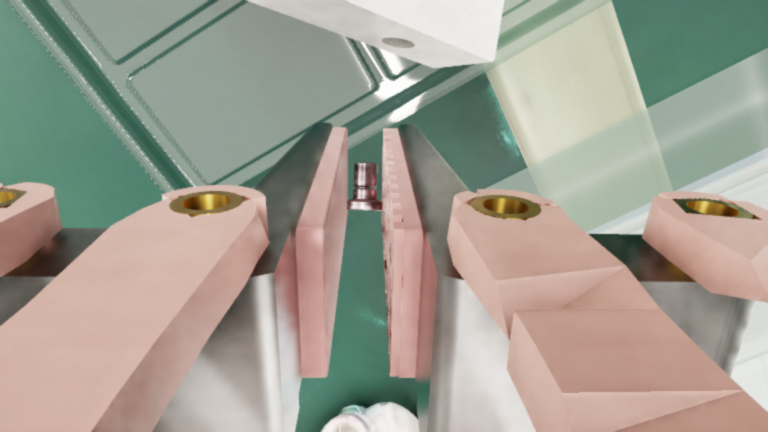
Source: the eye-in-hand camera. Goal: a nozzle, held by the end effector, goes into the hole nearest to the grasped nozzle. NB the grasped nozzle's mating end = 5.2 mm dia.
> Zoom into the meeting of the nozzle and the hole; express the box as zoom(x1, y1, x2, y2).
zoom(280, 0, 560, 280)
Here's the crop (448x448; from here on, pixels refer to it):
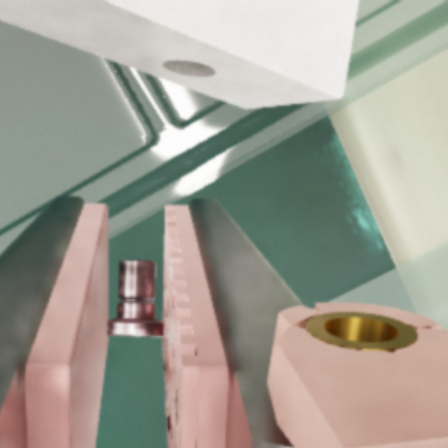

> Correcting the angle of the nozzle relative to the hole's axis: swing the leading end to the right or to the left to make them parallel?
Right

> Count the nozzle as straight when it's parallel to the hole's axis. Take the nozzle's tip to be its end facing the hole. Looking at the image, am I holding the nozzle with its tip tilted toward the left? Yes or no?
Yes

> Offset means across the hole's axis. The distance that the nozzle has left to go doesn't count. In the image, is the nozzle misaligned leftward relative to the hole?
Yes

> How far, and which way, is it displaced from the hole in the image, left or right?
3 mm left

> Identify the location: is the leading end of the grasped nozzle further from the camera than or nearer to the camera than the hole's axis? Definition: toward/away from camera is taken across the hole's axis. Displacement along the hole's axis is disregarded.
Further

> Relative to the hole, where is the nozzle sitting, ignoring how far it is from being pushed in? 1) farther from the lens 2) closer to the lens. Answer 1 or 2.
1
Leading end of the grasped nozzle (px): (137, 261)
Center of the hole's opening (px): (189, 68)
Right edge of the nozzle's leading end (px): (156, 262)
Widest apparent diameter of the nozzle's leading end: 37 px
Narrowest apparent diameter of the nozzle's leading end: 4 px
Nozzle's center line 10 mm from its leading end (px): (135, 334)
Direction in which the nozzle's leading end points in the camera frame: [0.03, -1.00, 0.00]
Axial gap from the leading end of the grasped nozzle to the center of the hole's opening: 0.026 m
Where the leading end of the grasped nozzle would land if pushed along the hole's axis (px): (165, 71)
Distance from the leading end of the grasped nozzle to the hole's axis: 0.005 m
